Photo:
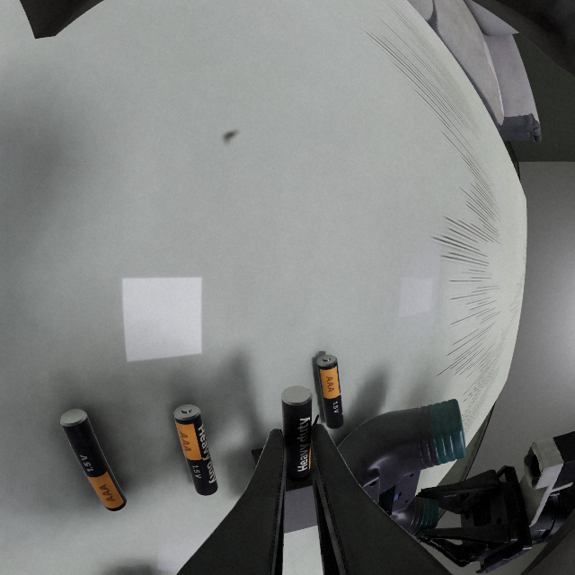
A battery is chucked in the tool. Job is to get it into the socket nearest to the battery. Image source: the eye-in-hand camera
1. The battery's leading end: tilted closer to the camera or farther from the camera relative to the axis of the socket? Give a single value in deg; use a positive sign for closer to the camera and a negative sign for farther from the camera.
-9
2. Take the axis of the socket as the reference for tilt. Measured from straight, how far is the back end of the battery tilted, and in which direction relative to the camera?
9°, toward the camera
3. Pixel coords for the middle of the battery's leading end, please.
(297, 470)
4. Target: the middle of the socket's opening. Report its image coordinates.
(297, 472)
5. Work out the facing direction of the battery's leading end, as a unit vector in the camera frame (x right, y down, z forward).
[0.03, 0.95, 0.32]
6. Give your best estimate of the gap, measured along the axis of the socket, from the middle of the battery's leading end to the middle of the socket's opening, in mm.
1 mm
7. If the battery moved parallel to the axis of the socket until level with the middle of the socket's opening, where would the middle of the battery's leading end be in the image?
(297, 472)
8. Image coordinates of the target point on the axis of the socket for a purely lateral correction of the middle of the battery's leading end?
(297, 470)
